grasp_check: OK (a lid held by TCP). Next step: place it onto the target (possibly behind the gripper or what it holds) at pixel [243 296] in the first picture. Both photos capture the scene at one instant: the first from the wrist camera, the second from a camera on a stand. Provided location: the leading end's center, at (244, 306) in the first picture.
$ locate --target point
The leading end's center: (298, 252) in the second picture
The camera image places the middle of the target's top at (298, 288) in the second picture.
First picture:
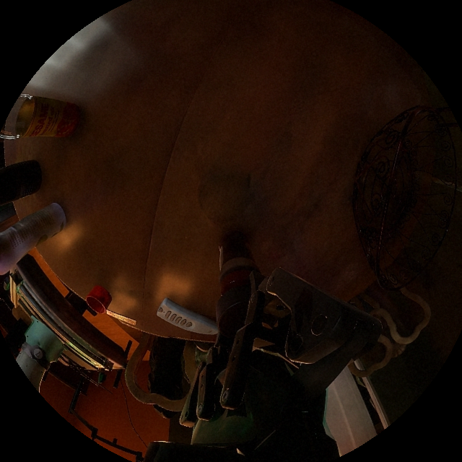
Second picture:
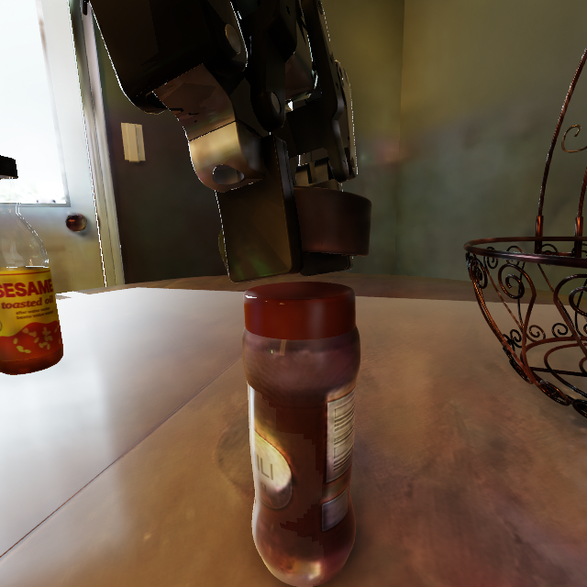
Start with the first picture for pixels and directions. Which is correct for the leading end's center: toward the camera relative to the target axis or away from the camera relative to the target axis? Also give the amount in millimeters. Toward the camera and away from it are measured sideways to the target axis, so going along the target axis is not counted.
toward, 0.2 mm

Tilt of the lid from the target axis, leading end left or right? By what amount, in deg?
left, 5.3°

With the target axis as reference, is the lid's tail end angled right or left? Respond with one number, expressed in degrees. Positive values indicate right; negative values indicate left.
5.3

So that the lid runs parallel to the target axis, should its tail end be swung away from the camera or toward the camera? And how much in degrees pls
away, 3.7°

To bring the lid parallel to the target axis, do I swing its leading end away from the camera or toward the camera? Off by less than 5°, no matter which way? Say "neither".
neither

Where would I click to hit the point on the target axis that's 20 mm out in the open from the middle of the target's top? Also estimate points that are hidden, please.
(245, 312)

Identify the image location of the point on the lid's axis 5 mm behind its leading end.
(246, 310)

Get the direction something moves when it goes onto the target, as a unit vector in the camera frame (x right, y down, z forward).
[-0.06, -0.40, 0.92]

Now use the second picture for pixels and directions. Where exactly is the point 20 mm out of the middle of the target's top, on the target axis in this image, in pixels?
(297, 233)

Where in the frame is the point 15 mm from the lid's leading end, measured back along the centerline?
(300, 210)

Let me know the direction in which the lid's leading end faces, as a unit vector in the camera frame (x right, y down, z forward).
[-0.05, 0.99, 0.11]

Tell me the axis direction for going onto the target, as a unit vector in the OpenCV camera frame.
[0.02, 0.98, 0.20]

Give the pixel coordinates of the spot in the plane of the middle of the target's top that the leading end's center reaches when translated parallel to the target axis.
(298, 288)

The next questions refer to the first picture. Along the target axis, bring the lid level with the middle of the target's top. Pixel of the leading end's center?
(243, 296)
